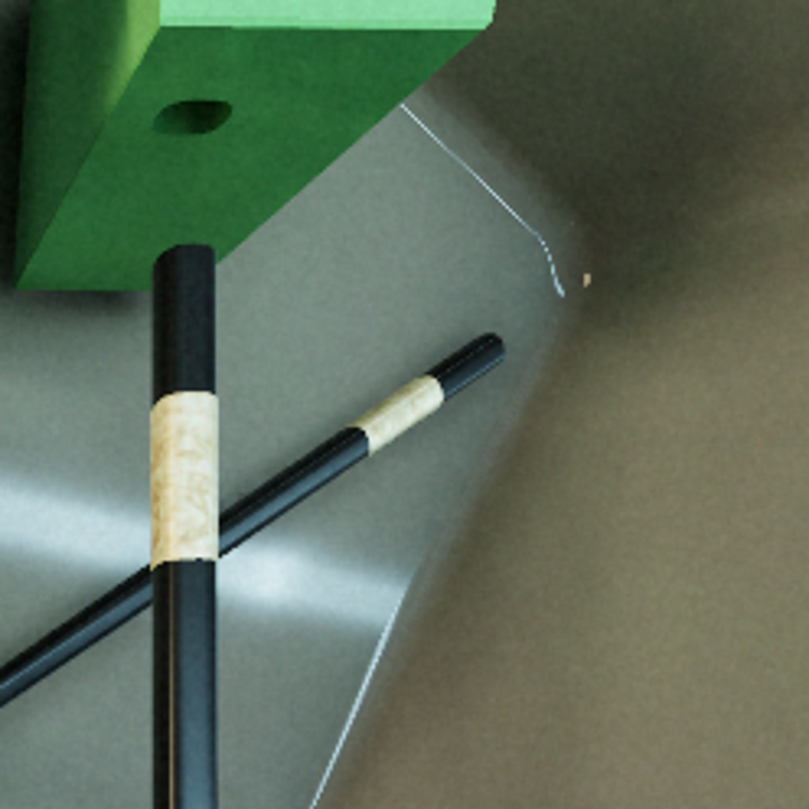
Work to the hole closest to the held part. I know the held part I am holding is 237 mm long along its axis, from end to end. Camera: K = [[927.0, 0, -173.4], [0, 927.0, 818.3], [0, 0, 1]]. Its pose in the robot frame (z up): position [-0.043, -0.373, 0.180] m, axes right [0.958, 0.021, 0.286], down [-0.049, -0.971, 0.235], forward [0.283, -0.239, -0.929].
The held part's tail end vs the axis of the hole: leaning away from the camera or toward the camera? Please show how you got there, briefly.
If it were straight, the held part would be seen about 73° from end-on
It's seen about 61° from end-on
Its tail end leans 73 - 61 = 12° toward the camera, so its leading end points away from the camera
Answer: Toward
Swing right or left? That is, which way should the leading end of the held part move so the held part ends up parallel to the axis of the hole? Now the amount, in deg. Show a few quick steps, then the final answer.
Leading end at (183,256)
50 mm back along its center line: (184,649)
If it were straight, that would be at (142,654)
The difference has a component of 38.8 px right
At about 7.91 px/mm, that's 38.8 / 7.91 = 4.9 mm
Its tail end leans asin(4.9 / 50) = 6° that way, so its leading end points left
Answer: Right, 6°
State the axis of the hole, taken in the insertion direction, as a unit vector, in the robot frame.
[0.00, 1.00, 0.00]
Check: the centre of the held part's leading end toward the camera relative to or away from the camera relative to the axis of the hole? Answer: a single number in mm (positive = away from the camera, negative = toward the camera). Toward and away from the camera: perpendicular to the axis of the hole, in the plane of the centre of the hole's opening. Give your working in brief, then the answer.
Leading end at (183,256), hole at (191,118)
Gap along the axis ≈ 13.4 mm
Pushed straight in, it lands at (195,136)
Its miss has a component of 18.7 px away from the camera
Scale that way ≈ 3.87 px/mm
Offset = 18.7 / 3.87 = 4.8 mm
Answer: +4.8
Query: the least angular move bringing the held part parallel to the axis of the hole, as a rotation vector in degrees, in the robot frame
[14, 0, 3]
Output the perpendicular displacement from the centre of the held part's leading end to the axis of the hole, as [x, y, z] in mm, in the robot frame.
[-3.3, 0.0, 3.6]
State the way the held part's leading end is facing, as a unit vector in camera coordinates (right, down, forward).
[0.00, -1.00, 0.00]
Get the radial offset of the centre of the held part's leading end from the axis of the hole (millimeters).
4.9 mm
